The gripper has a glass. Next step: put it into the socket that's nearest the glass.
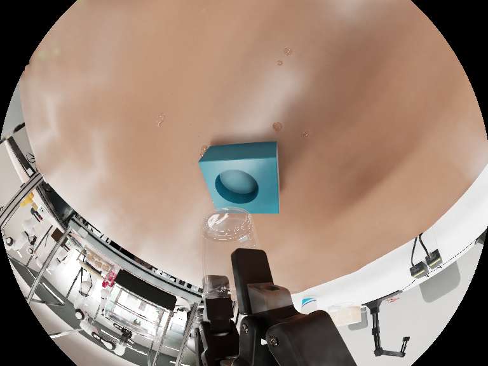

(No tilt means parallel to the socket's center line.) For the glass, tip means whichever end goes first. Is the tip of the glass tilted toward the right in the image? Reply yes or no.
no
